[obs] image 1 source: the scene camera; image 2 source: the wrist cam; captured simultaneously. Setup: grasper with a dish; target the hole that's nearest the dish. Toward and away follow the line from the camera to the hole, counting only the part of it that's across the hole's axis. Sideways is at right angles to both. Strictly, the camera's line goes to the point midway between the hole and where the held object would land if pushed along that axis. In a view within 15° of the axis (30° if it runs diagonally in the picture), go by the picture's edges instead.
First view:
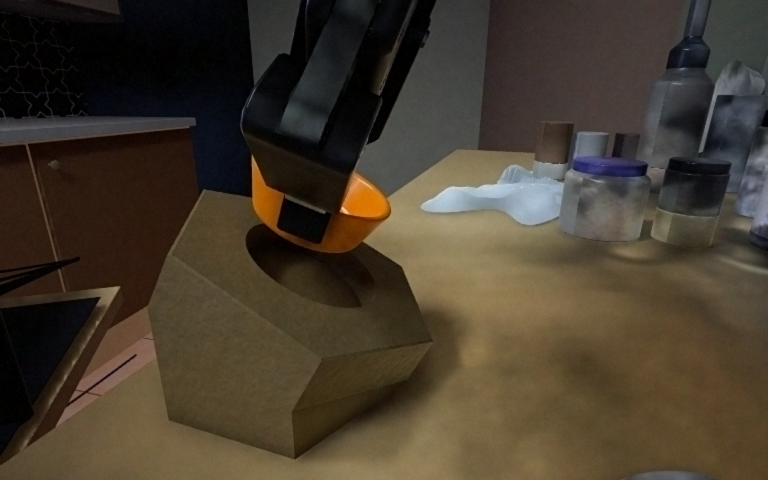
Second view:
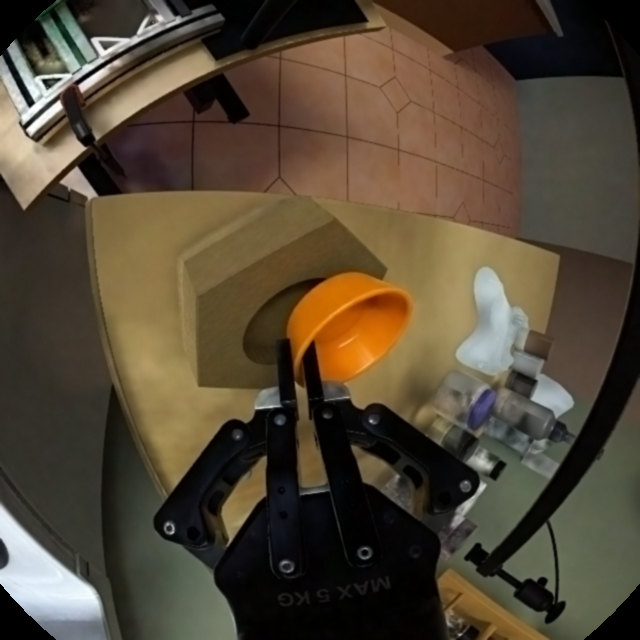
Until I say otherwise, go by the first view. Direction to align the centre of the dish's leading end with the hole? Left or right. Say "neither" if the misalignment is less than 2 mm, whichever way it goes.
Right
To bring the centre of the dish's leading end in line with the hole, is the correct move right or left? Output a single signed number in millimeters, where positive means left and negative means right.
-13.1
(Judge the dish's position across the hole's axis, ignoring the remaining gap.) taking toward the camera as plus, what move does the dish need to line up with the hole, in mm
+17.8 mm
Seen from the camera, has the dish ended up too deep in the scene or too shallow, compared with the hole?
Too deep
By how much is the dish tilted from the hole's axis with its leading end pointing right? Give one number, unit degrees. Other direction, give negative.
2
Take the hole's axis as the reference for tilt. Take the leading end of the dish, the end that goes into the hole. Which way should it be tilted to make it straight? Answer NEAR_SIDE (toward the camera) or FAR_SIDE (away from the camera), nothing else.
NEAR_SIDE
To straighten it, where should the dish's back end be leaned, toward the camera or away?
It should be leaned away from the camera.
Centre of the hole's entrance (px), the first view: [314, 261]
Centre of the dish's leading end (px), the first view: [306, 222]
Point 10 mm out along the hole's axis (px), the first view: [322, 246]
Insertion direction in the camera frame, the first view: [-0.47, 0.82, 0.33]
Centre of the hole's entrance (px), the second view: [297, 325]
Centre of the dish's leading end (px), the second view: [332, 312]
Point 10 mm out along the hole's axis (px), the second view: [305, 337]
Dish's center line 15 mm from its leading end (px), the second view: [345, 330]
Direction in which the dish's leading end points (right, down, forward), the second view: [-0.49, -0.67, 0.56]
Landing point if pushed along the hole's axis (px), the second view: [322, 301]
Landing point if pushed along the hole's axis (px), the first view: [298, 238]
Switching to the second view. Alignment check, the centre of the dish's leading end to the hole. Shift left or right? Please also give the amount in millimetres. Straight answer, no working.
21.6 mm left
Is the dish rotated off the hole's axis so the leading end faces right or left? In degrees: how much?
2° right
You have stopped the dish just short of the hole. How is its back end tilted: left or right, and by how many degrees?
Left, 2°
